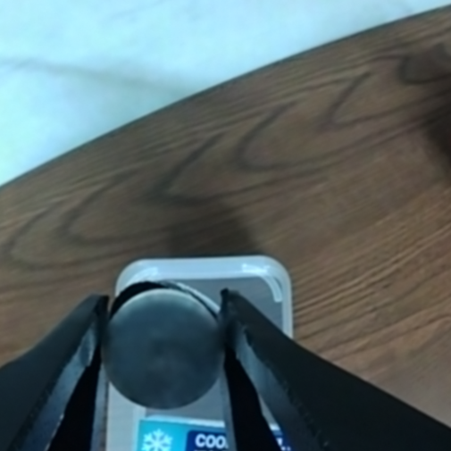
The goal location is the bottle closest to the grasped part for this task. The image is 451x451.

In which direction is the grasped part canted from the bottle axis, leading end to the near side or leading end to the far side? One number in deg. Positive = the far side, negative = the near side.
16
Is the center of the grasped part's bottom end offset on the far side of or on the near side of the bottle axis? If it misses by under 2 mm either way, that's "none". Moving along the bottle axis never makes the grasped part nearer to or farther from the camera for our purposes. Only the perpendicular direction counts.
near side
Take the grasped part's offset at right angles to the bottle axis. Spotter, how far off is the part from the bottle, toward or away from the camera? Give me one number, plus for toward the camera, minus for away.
+9 mm
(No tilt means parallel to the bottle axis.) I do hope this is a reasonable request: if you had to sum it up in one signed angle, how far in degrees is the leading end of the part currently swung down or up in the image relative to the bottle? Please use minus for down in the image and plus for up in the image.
+10°
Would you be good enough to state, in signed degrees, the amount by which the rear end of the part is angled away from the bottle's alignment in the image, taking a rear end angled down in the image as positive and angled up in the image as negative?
+10°
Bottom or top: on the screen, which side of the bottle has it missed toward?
bottom
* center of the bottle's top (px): (144, 318)
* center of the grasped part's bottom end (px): (163, 342)
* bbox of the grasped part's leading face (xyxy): [108, 289, 217, 392]
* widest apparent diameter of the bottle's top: 79 px
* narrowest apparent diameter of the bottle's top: 76 px
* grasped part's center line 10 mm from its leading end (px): (163, 350)
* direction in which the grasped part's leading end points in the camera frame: [0.01, 0.23, 0.97]
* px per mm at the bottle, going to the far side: 3.1
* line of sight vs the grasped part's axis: 12 degrees
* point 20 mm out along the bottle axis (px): (121, 313)
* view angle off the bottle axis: 18 degrees
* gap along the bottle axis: 9 mm
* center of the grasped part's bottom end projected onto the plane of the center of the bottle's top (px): (170, 342)
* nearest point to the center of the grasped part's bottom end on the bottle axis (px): (135, 316)
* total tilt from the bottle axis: 18 degrees
